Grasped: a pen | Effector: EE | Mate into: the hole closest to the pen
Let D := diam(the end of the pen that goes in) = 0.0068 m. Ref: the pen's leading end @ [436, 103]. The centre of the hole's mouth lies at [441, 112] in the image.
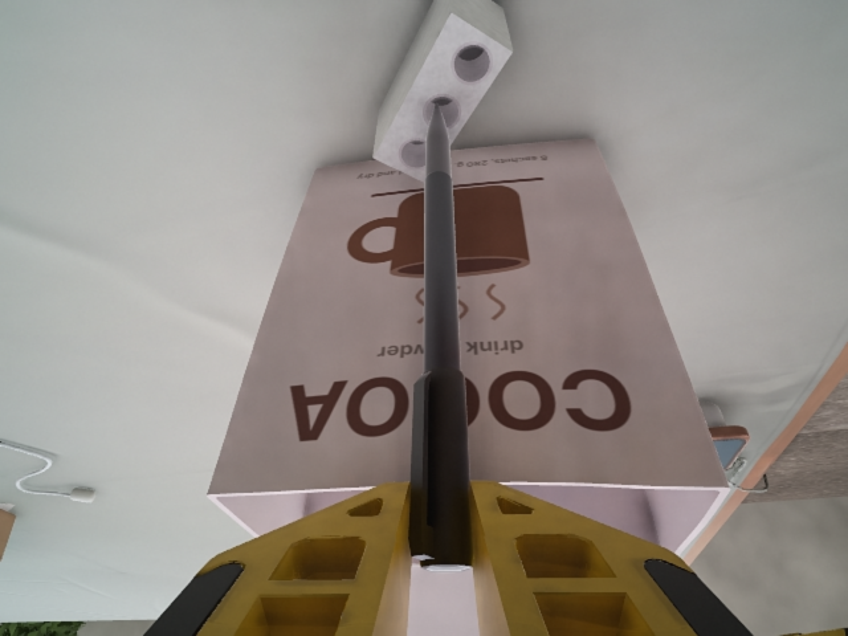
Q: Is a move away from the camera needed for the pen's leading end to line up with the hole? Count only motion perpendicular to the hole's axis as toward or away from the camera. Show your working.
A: Leading end at [436, 103], hole at [441, 112]
Gap along the axis ≈ 0.0 mm
Pushed straight in, it lands at [436, 103]
Its miss has a component of 9.1 px towards the camera
Scale that way ≈ 2.69 px/mm
Offset = 9.1 / 2.69 = 3.4 mm
Final answer: Yes

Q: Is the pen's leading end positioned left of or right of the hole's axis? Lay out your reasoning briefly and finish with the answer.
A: Leading end at [436, 103], hole at [441, 112]
Gap along the axis ≈ 0.0 mm
Pushed straight in, it lands at [436, 103]
Its miss has a component of 5.0 px left
Scale that way ≈ 2.78 px/mm
Offset = 5.0 / 2.78 = 1.8 mm
Final answer: Left

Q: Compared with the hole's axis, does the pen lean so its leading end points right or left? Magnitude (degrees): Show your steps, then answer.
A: Leading end at [436, 103]
50 mm back along its center line: [438, 201]
If it were straight, that would be at [437, 190]
The difference has a component of 0.5 px right
At about 3.39 px/mm, that's 0.5 / 3.39 = 0.1 mm
Its back end leans asin(0.1 / 50) = 0° that way
Final answer: 0°

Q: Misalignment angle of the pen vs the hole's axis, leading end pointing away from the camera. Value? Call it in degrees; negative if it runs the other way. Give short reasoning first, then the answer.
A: If it were straight, the pen would be seen about 27° from end-on
It's seen about 32° from end-on
Its back end leans 32 - 27 = 5° away from the camera, so its leading end points towards the camera
Final answer: -5

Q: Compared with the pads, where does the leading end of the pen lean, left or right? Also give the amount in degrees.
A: 0°

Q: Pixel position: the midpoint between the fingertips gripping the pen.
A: [440, 502]

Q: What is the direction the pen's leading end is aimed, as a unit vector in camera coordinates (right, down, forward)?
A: [0.01, -0.83, 0.56]
